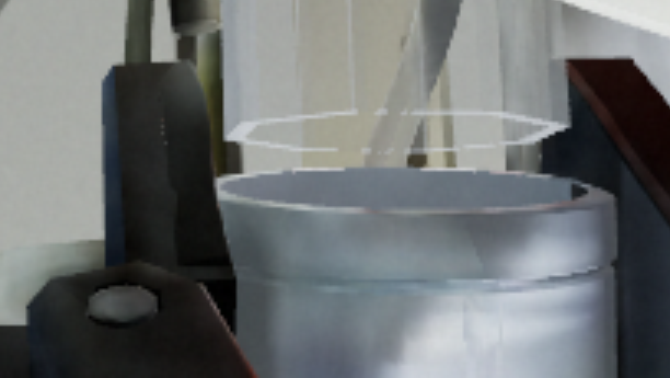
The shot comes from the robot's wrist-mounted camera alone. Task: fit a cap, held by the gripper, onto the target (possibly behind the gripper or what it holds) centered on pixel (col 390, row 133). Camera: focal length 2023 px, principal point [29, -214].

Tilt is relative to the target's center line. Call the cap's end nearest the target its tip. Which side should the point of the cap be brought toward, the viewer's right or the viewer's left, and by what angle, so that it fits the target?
The viewer's left, 2°
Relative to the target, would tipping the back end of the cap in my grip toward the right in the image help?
Yes
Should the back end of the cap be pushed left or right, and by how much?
Right, 2°
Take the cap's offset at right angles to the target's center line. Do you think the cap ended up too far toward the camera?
Yes
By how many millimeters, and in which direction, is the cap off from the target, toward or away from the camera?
3.6 mm toward the camera
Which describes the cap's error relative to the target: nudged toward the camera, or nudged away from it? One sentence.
It's nudged toward the camera.
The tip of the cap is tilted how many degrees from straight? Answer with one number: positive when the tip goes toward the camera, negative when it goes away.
+12°
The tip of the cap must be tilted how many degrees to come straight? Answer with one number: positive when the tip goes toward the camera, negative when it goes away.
-12°
